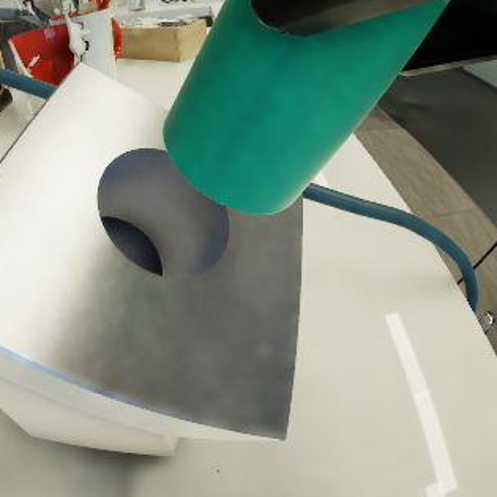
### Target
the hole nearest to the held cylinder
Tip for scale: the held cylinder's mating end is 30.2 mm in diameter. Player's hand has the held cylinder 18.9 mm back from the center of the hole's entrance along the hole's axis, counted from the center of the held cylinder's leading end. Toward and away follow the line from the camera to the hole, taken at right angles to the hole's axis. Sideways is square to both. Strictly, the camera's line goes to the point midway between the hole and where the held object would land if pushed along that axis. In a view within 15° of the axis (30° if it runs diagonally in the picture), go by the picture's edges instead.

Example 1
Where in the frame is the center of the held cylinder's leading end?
x=232, y=154

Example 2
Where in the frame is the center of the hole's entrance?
x=168, y=208

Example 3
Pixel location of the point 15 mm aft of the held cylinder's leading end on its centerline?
x=271, y=94

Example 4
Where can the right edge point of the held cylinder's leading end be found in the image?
x=294, y=200

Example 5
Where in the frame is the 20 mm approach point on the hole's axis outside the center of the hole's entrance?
x=216, y=156

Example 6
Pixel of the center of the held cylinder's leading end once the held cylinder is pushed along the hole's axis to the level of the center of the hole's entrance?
x=186, y=201

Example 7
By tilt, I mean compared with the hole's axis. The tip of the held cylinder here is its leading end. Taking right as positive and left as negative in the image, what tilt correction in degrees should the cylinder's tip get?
-9°

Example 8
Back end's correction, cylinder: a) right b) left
a

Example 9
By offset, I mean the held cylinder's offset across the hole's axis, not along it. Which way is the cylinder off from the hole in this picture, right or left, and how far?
Right, 2.0 mm

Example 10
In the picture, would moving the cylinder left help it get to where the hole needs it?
Yes

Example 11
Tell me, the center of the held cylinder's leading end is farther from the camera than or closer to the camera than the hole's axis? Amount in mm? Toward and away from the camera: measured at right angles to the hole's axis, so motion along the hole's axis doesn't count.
5.3 mm farther

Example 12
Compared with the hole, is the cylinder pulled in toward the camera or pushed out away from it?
Pushed out

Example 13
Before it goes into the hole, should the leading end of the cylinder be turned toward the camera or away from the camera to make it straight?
away

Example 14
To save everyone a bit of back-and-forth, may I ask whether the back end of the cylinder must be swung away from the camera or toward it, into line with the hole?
Toward
